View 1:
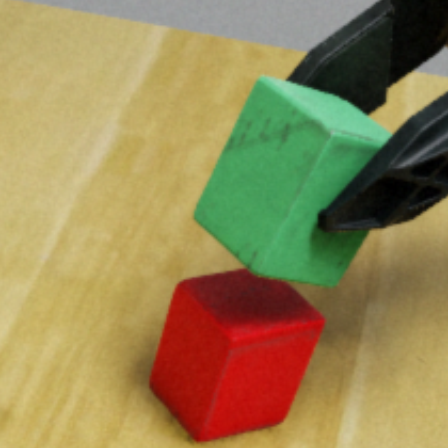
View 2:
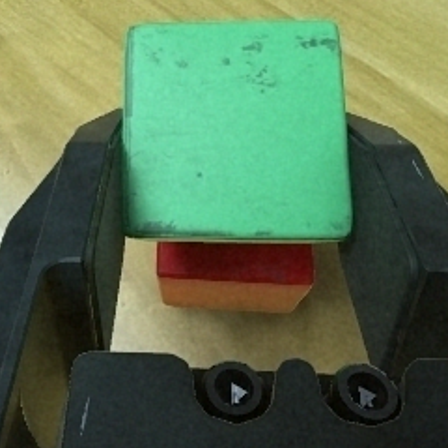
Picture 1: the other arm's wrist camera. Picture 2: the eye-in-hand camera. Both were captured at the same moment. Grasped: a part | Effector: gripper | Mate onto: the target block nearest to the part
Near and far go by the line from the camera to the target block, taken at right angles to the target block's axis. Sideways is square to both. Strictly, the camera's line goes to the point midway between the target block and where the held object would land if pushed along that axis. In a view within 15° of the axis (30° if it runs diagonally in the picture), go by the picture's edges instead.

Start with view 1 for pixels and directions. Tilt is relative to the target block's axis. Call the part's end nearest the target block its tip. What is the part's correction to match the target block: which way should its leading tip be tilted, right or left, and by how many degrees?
Right, 11 degrees

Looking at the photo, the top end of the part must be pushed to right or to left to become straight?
left

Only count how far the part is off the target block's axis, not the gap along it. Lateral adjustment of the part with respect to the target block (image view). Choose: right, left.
Right

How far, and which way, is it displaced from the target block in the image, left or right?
1.4 mm left

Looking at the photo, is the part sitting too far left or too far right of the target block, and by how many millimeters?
Too far left, 1.4 mm

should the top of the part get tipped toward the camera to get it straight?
yes

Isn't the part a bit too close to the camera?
Yes

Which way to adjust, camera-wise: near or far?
Far.
